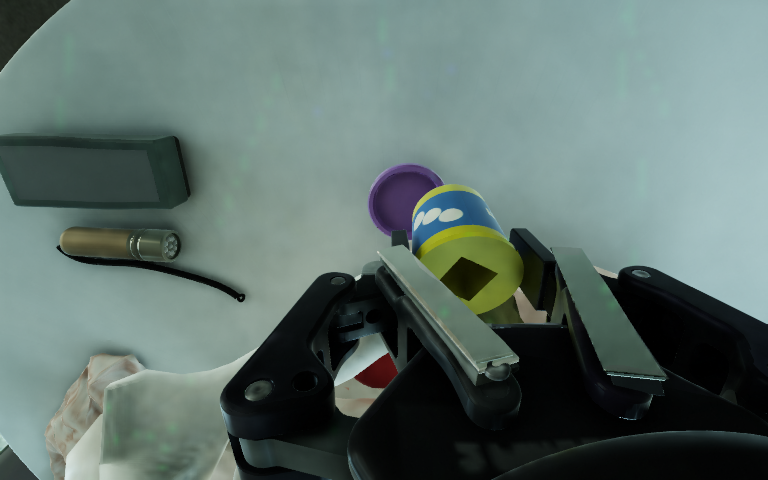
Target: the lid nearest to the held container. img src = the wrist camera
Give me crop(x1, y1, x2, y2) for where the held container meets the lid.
crop(350, 90, 570, 310)
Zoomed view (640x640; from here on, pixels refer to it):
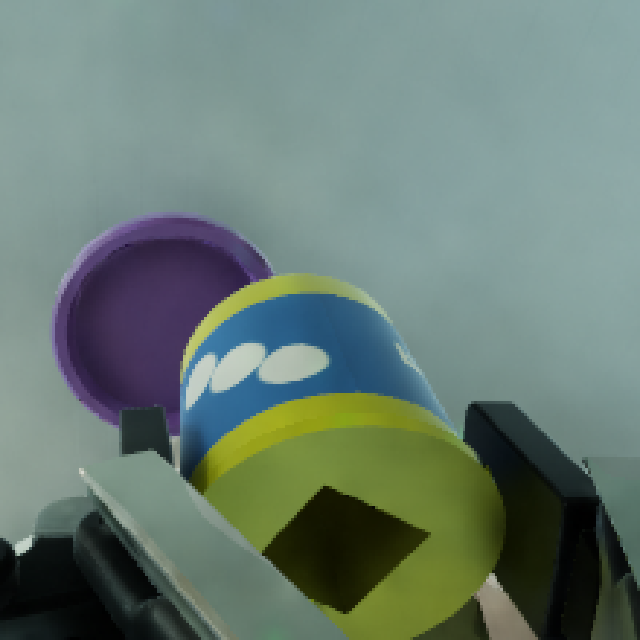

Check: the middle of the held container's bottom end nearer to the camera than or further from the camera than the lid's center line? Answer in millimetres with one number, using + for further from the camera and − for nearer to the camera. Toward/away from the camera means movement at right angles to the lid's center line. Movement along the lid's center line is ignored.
-5.7

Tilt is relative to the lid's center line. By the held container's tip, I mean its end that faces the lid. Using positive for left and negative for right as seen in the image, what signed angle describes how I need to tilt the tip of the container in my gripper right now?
-2°

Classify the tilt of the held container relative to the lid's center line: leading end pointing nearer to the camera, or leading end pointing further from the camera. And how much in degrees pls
13° nearer

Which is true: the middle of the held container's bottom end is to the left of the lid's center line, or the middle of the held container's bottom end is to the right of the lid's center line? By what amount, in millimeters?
22.4 mm right

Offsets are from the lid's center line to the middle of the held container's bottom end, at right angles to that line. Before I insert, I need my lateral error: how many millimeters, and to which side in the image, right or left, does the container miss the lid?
22.4 mm, right

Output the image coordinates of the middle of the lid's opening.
[168, 334]

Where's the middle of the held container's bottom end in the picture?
[286, 362]

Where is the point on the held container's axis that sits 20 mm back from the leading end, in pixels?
[305, 431]

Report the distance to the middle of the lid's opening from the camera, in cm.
22.7 cm

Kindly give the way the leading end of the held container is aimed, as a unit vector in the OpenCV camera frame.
[-0.01, -0.62, 0.78]

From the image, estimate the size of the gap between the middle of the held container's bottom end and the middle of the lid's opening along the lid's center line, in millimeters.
37.6

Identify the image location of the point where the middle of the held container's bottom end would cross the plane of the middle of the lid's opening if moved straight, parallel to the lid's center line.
[269, 296]

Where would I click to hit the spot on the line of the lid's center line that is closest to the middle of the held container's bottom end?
[167, 406]
